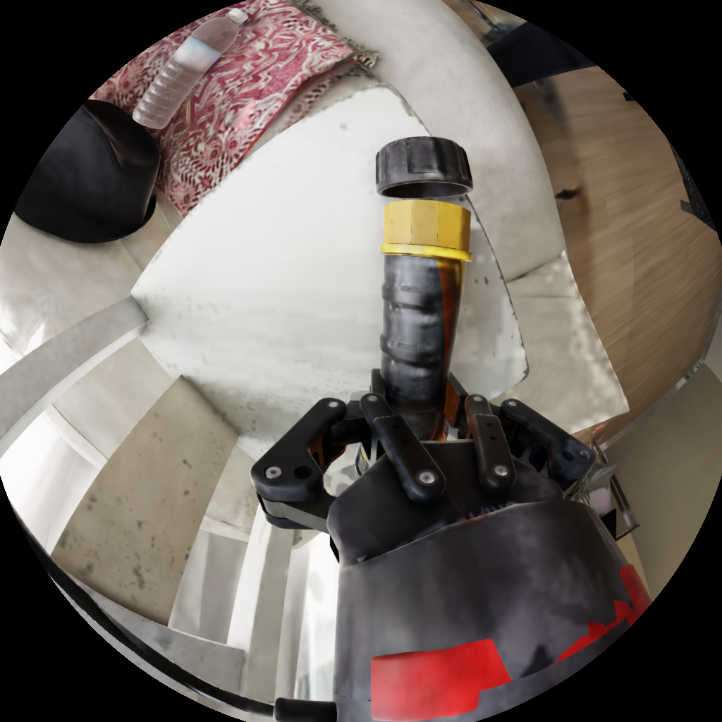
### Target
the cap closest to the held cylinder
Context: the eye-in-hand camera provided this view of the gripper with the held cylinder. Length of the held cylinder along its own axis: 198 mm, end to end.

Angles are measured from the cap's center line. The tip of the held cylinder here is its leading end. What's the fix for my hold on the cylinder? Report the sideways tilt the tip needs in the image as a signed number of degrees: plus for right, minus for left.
-6°
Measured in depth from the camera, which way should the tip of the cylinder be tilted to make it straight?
Toward the camera
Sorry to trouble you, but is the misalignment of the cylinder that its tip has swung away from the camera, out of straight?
Yes
